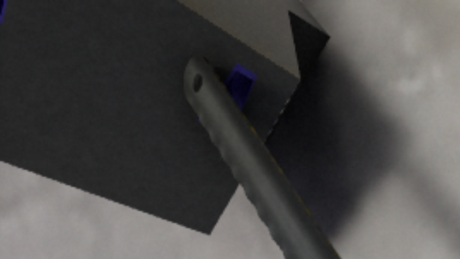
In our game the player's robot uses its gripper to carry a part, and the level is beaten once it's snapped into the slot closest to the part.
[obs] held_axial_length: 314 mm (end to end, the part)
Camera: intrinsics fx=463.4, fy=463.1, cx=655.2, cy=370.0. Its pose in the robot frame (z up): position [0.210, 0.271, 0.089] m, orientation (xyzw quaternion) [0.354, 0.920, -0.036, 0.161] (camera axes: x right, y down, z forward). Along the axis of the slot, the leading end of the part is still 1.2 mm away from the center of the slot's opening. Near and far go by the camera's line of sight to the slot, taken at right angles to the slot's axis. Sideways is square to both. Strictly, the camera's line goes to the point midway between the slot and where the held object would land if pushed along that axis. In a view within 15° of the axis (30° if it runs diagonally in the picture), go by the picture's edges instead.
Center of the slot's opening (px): [233, 102]
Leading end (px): [188, 66]
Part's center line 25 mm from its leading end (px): [230, 132]
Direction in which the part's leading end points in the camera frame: [-0.63, -0.73, 0.28]
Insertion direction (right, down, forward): [-0.47, -0.71, 0.52]
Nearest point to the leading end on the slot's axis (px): [233, 104]
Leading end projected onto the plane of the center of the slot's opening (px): [188, 65]
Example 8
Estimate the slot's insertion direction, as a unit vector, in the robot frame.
[0.00, -0.93, -0.38]
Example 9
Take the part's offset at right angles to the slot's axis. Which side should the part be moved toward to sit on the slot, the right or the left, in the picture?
right
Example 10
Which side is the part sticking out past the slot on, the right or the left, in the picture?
left
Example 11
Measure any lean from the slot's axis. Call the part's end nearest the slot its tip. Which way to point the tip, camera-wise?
Away from the camera.
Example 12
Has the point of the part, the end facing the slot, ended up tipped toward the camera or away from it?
Toward the camera
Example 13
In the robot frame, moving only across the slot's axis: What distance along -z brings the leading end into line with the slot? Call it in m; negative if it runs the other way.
0.0081
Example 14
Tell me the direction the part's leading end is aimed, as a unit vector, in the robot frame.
[0.03, -1.00, -0.09]
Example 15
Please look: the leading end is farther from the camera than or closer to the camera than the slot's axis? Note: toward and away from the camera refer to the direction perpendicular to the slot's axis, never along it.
Closer
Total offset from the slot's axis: 0.0091 m
